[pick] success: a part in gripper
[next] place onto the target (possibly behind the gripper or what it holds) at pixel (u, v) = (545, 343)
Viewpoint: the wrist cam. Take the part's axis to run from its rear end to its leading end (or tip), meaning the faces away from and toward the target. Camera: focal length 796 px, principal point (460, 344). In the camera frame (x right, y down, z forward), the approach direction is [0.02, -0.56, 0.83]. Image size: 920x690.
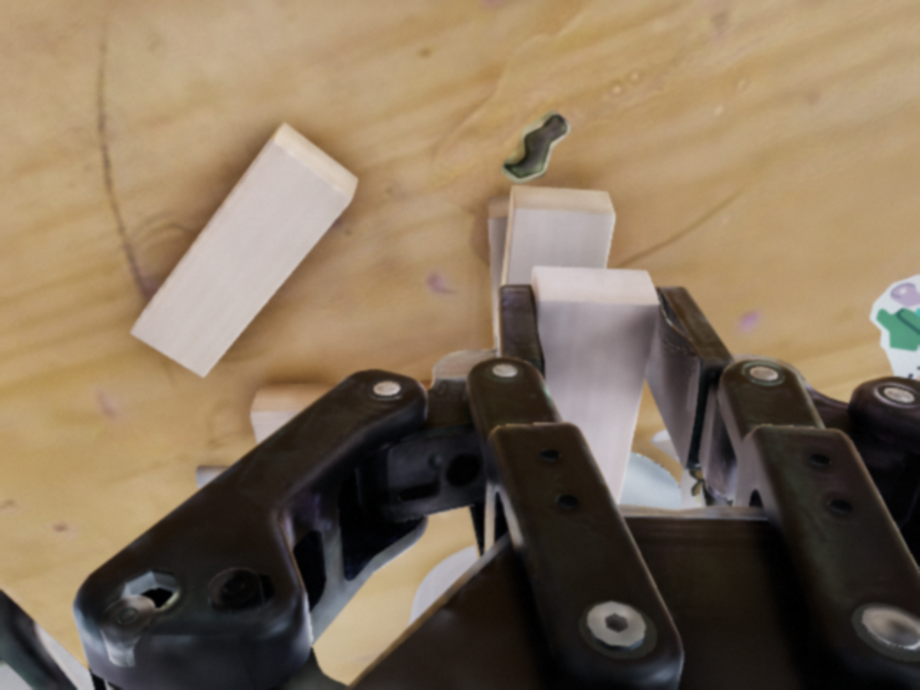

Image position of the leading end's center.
(569, 407)

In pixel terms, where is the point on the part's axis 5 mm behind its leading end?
(572, 420)

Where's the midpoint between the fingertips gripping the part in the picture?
(586, 327)

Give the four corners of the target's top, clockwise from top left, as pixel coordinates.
(512, 206), (618, 213), (572, 454), (486, 449)

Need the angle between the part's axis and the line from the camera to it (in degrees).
39

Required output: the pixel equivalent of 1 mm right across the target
3.8

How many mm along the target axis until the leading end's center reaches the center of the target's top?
25 mm

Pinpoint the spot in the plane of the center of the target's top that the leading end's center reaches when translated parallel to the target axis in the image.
(560, 347)

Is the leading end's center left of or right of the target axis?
right

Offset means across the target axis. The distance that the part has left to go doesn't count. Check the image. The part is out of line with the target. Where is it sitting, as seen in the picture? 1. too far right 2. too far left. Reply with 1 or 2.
1

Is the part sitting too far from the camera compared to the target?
Yes

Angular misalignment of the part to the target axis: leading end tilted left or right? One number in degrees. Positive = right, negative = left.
-1

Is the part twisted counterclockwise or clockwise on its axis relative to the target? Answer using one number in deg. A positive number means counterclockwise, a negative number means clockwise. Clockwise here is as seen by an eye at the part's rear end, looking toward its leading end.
+1

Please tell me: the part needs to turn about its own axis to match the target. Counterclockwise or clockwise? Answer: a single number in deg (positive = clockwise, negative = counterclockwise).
+1

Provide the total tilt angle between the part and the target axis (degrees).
1
